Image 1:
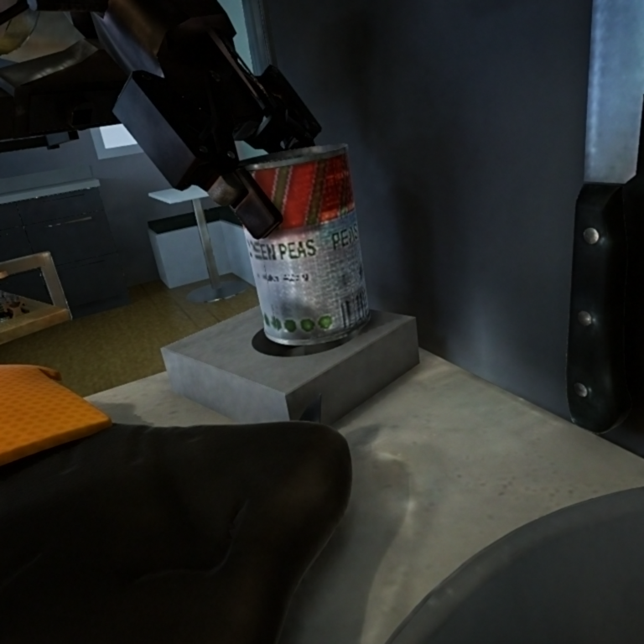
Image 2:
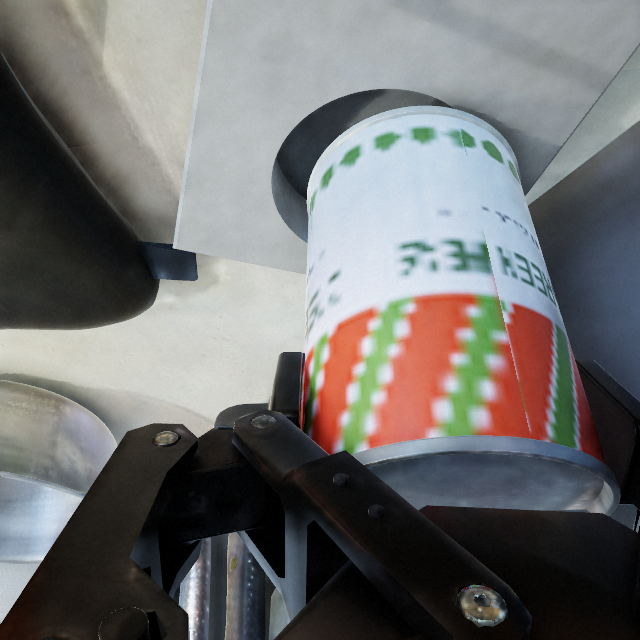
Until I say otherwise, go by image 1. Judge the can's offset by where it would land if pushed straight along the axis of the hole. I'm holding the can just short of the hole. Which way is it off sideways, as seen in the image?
Right.
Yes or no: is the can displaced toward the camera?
No
